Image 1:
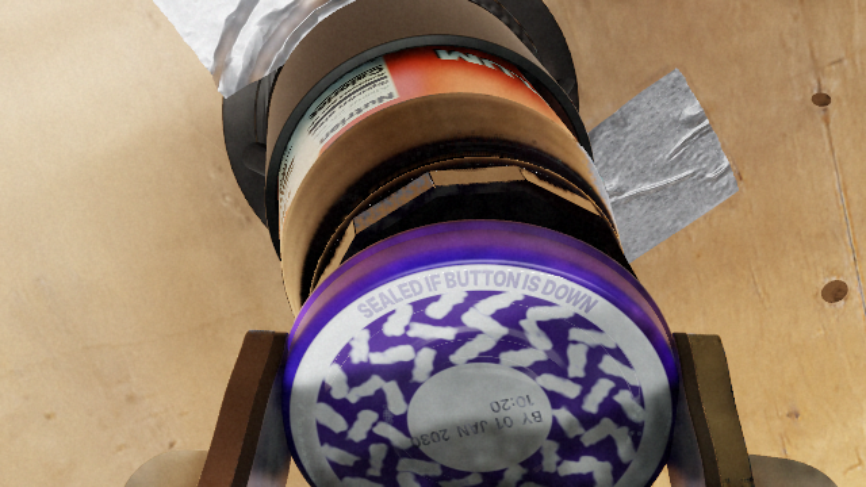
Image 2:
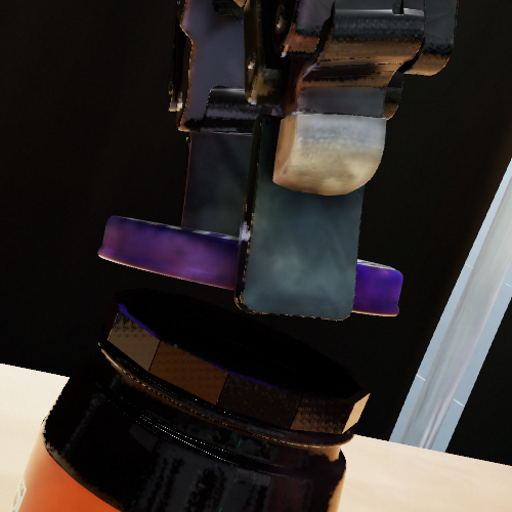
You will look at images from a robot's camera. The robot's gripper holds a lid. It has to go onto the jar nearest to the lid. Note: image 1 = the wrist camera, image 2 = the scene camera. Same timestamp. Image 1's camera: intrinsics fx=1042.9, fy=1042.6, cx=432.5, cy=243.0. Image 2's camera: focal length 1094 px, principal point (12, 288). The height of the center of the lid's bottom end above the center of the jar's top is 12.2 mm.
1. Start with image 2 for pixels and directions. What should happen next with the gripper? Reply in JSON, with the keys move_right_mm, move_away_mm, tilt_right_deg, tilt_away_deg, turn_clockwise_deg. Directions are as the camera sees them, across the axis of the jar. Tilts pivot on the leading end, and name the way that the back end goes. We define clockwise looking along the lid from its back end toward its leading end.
{"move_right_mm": 3.8, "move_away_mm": -1.6, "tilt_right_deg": 10, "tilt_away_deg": -7, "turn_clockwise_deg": 0}
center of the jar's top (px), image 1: (480, 335)
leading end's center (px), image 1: (478, 387)
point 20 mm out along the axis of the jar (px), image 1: (502, 393)
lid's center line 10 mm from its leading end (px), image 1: (479, 426)
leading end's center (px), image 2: (243, 283)
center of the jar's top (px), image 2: (239, 340)
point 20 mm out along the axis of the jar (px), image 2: (272, 259)
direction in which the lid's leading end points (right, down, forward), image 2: [-0.19, 0.98, 0.09]
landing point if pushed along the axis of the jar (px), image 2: (224, 332)
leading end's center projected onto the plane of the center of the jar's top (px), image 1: (467, 352)
